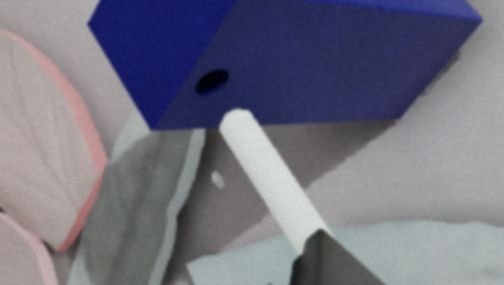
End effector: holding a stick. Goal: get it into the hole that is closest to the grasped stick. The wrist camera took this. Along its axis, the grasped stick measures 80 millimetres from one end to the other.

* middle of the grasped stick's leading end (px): (231, 116)
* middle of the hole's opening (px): (212, 82)
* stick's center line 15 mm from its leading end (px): (269, 174)
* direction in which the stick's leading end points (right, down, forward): [-0.51, -0.72, 0.47]
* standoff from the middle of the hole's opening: 10.3 mm
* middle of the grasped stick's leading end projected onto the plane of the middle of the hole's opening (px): (206, 79)
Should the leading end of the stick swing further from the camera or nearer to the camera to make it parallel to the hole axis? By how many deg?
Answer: 0 deg
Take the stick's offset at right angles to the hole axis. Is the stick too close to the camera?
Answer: Yes.
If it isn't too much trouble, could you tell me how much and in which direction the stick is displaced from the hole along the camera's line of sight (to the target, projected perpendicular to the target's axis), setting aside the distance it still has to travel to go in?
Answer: 2.2 mm toward the camera
